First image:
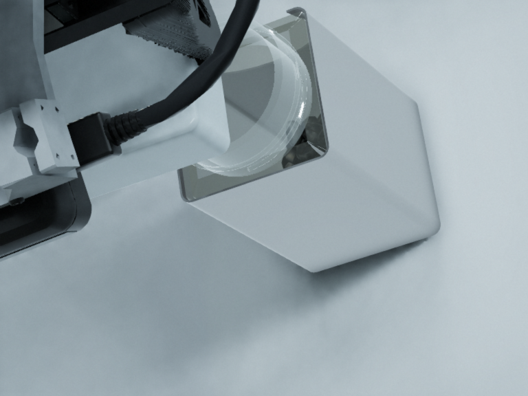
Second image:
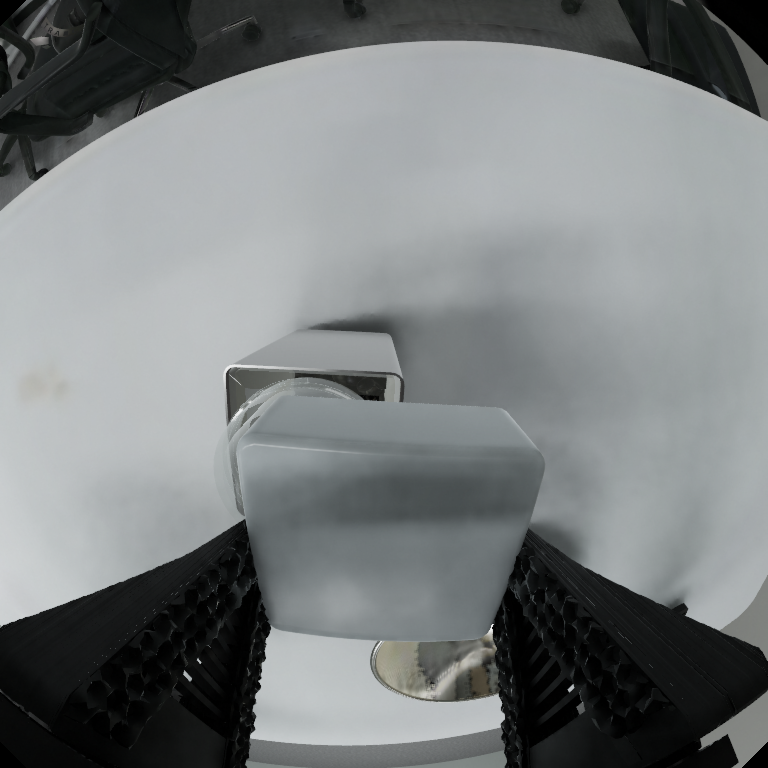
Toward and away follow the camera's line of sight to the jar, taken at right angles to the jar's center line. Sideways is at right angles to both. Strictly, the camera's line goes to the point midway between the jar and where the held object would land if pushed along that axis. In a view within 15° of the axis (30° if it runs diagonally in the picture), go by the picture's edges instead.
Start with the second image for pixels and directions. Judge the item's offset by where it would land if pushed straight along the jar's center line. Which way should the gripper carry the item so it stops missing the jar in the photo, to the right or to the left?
It should carry it to the left.
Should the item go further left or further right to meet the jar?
left
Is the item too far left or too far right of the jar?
right
